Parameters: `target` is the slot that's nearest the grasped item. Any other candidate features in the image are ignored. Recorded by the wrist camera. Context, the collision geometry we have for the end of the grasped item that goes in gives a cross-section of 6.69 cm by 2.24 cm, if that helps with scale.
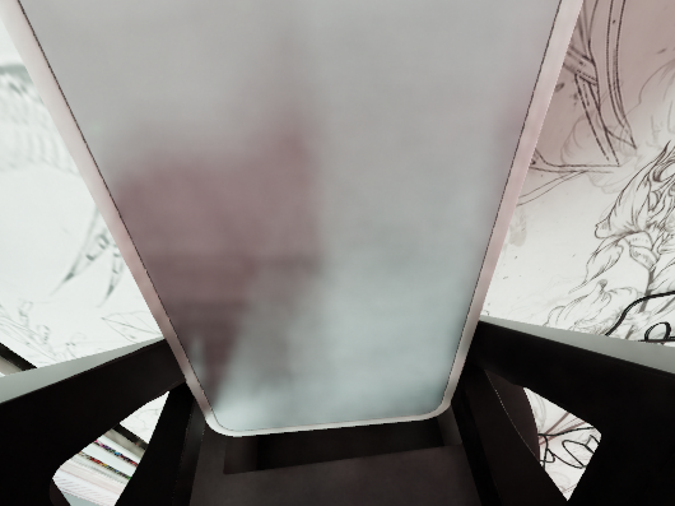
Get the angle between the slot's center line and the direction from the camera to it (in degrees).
26.0°

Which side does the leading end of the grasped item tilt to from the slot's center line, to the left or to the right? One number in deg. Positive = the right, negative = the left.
-9.2

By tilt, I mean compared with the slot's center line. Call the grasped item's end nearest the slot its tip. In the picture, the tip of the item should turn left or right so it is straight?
right

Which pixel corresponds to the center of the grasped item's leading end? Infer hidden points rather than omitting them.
(329, 398)

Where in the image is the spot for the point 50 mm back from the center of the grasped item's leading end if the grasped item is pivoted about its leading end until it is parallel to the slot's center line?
(287, 281)

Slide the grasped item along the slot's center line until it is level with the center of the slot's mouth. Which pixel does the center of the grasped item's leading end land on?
(333, 409)

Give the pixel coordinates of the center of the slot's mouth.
(336, 417)

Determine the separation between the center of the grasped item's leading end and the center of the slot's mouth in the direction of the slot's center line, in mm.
8 mm

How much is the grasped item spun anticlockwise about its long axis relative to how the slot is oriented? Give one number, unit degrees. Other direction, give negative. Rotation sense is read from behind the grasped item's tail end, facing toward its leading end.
1.0

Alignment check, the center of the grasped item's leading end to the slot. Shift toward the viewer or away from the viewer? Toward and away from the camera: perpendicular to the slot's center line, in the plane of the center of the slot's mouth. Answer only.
toward

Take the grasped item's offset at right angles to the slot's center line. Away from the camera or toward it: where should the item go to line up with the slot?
Toward it

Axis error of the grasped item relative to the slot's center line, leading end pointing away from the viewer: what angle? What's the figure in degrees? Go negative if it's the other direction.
-6.3

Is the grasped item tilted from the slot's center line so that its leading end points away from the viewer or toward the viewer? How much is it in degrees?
toward, 6.3°

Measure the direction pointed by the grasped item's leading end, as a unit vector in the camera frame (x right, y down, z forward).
[0.03, 0.70, 0.71]

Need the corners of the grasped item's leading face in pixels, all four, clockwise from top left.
(234, 379), (418, 363), (436, 419), (226, 438)

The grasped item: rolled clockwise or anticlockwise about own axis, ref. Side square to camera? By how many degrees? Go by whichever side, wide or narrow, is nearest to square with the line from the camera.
anticlockwise, 0.7°
